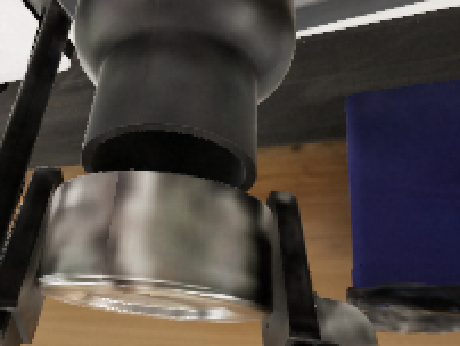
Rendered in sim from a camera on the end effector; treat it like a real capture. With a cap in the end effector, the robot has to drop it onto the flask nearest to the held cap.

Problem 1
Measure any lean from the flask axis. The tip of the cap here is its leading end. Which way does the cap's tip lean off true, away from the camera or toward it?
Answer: Toward

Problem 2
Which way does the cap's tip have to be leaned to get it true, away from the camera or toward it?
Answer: Away

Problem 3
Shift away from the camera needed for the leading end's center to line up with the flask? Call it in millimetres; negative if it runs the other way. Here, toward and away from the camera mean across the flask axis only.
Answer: 0.3
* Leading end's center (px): [162, 211]
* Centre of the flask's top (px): [167, 173]
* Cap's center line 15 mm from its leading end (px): [156, 270]
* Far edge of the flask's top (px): [163, 208]
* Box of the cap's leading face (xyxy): [54, 169, 272, 240]
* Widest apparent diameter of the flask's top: 178 px
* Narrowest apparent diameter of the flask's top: 84 px
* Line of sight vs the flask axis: 62°
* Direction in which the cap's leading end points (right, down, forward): [0.10, -0.89, 0.45]
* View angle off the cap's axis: 73°

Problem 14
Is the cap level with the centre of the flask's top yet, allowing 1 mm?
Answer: No
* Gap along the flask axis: 11.4 mm
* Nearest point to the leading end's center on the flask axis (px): [162, 212]
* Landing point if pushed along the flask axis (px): [167, 172]
